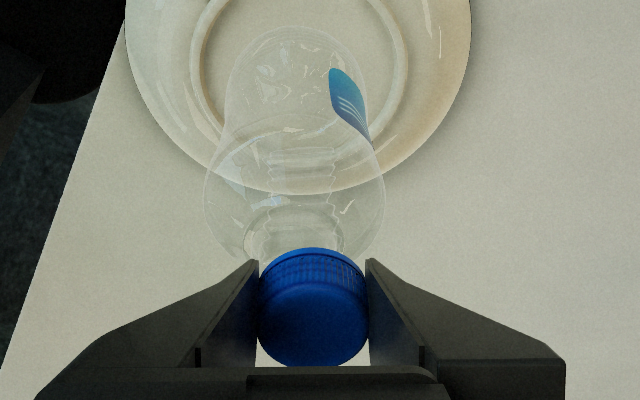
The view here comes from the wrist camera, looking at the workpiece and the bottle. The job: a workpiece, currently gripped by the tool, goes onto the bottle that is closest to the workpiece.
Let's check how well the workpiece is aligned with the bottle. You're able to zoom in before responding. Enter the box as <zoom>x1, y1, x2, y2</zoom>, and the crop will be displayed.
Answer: <zoom>210, 170, 420, 380</zoom>
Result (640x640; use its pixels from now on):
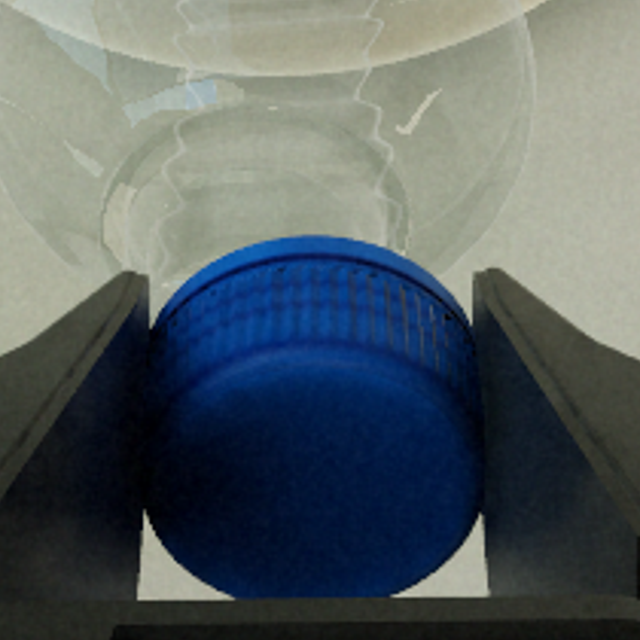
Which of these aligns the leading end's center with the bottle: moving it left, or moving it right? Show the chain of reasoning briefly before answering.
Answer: Leading end at (311, 372), bottle at (253, 342)
Gap along the axis ≈ 4.2 mm
Pushed straight on, it lands at (310, 342)
Its miss has a component of 57.3 px right
Scale that way ≈ 10.34 px/mm
Offset = 57.3 / 10.34 = 5.5 mm
Answer: Left
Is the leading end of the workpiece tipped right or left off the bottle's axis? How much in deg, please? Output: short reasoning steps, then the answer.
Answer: Leading end at (311, 372)
10 mm back along its center line: (313, 443)
If it were straight, that would be at (312, 449)
The difference has a component of 0.4 px right
At about 11.08 px/mm, that's 0.4 / 11.08 = 0.0 mm
Its rear end leans asin(0.0 / 10) = 0° that way
Answer: 0°
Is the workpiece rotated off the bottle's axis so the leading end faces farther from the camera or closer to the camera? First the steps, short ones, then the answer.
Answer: If it were straight, the workpiece would be seen about 44° from end-on
It's seen about 39° from end-on
Its rear end leans 44 - 39 = 5° closer to the camera, so its leading end points farther from the camera
Answer: Farther
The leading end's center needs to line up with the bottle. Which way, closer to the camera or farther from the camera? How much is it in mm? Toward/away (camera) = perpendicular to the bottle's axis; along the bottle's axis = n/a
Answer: 0.1 mm closer
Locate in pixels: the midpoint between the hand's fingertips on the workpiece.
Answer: (321, 334)
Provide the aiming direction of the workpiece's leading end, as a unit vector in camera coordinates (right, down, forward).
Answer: [-0.03, -0.51, 0.86]
